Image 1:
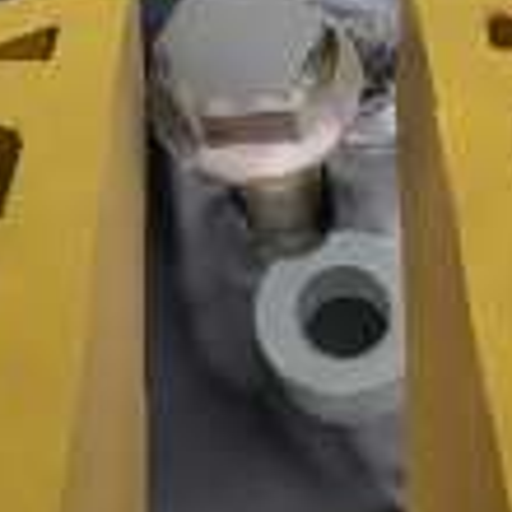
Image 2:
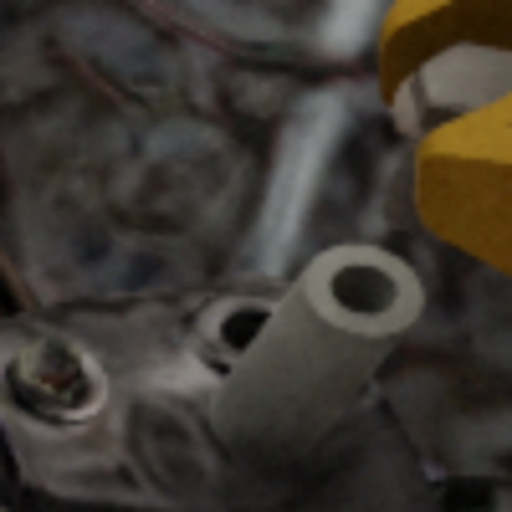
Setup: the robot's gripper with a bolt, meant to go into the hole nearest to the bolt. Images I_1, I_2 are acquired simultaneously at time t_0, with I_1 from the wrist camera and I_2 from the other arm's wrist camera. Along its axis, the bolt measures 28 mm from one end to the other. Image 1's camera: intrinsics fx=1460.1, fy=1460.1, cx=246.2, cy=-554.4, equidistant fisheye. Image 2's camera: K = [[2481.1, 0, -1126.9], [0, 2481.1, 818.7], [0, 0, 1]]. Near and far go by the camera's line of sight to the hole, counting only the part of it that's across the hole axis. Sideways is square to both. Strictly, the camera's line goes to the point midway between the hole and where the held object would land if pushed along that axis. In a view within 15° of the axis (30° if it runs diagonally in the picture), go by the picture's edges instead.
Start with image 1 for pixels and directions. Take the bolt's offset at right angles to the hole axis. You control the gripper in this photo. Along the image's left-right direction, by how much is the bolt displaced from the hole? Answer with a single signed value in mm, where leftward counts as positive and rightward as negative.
+3.4 mm

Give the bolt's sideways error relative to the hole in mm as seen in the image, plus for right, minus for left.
-3.4 mm

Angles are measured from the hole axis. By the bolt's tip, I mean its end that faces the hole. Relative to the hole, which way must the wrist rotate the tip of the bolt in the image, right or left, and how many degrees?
Left, 2 degrees

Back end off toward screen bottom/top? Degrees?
Toward screen top, 12°

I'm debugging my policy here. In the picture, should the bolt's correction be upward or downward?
Downward

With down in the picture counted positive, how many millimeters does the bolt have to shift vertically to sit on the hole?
3.8 mm
